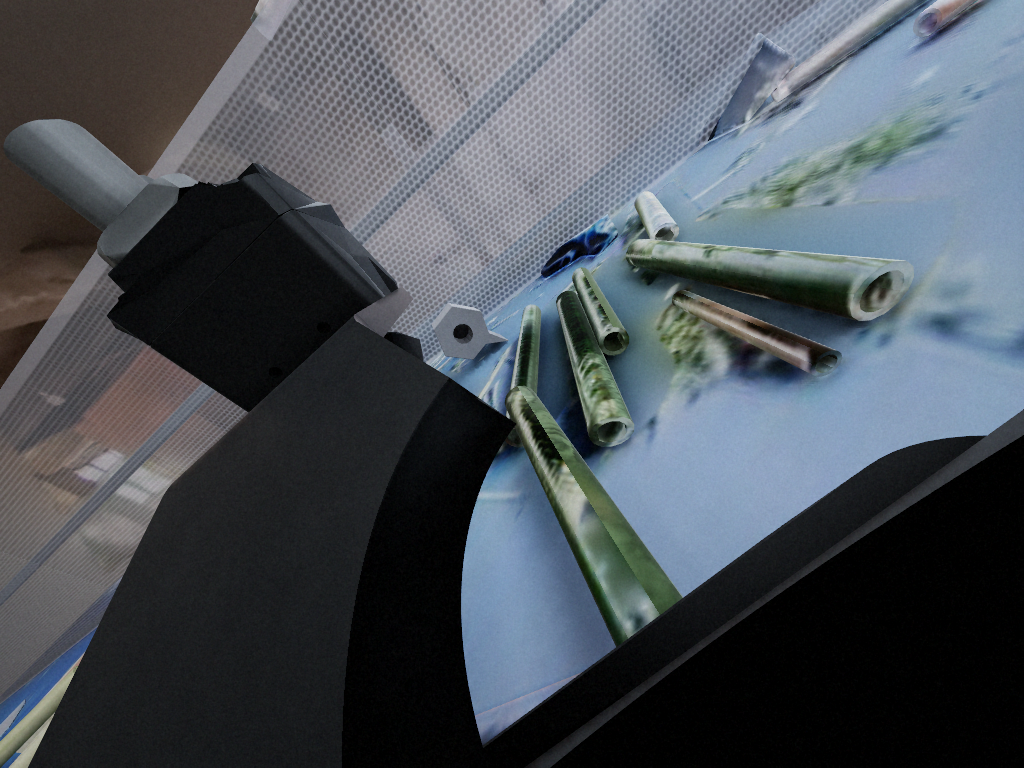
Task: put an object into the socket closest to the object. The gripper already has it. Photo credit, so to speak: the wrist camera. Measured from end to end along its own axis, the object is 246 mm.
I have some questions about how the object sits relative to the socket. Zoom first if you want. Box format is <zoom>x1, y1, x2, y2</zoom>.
<zoom>400, 310, 590, 500</zoom>
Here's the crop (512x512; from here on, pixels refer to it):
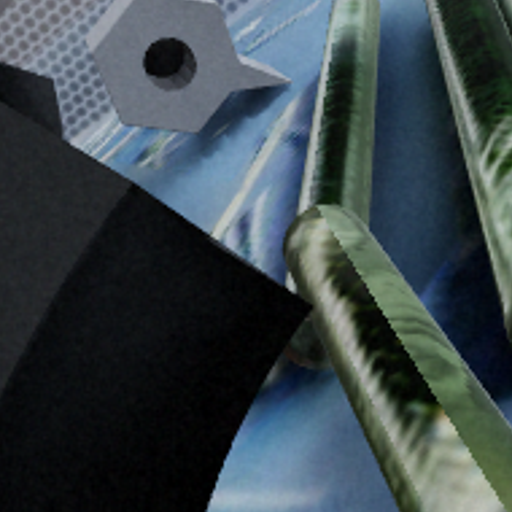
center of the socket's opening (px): (170, 64)
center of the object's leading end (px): (325, 245)
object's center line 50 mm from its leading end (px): (381, 339)
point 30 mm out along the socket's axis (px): (179, 75)
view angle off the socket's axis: 12.7°
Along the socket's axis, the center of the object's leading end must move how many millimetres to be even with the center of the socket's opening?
Hard to tell when looking along the axis: about 209 to 254 mm. A look from the side would settle it.
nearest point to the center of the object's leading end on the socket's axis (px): (295, 209)
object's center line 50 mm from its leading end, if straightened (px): (396, 327)
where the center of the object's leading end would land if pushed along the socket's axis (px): (187, 85)
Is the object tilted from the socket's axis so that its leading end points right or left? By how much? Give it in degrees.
right, 3.9°
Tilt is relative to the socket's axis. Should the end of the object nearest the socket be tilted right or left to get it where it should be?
left
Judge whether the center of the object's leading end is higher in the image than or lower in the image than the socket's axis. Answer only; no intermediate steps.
lower
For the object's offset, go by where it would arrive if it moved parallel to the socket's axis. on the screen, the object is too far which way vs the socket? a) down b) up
a
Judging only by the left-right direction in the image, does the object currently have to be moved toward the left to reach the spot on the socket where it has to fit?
Yes
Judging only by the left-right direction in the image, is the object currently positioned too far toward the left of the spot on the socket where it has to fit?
No
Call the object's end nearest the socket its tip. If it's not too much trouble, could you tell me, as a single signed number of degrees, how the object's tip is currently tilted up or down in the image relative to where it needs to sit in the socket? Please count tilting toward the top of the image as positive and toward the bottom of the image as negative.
+2.9°
